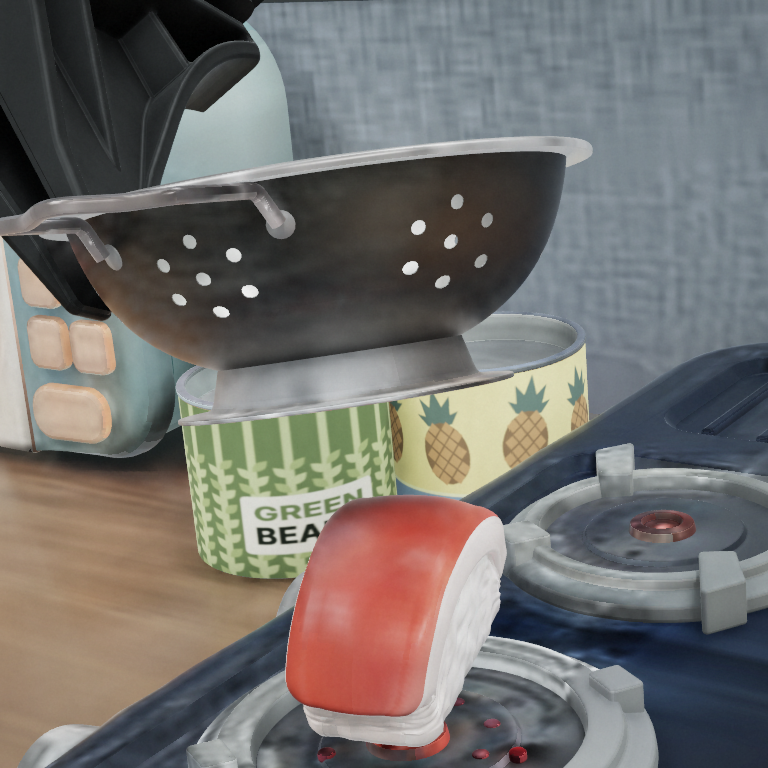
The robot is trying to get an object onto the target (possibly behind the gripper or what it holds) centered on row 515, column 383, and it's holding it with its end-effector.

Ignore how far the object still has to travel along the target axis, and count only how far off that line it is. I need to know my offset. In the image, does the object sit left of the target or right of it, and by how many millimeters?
Left of it, 4.3 mm
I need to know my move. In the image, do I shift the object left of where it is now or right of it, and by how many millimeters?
Right of it, 4.3 mm
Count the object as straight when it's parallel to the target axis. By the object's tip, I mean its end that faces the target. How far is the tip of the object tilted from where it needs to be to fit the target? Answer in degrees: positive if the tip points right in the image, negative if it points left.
+3°
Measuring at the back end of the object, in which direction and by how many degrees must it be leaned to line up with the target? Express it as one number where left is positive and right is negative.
-3°
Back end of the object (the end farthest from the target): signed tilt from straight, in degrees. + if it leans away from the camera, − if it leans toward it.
16°
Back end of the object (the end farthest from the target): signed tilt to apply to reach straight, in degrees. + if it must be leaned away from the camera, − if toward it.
-16°
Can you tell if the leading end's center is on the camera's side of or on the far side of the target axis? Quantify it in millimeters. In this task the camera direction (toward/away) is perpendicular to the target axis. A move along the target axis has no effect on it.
far side, 5.7 mm
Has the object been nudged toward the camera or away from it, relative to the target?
Away from it
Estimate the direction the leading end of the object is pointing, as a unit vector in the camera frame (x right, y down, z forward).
[0.15, 0.99, 0.03]
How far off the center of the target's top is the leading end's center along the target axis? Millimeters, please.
20.1 mm
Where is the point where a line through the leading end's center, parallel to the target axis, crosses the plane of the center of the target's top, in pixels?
(357, 505)
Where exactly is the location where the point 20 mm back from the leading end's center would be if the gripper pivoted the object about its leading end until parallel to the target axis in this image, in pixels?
(335, 293)
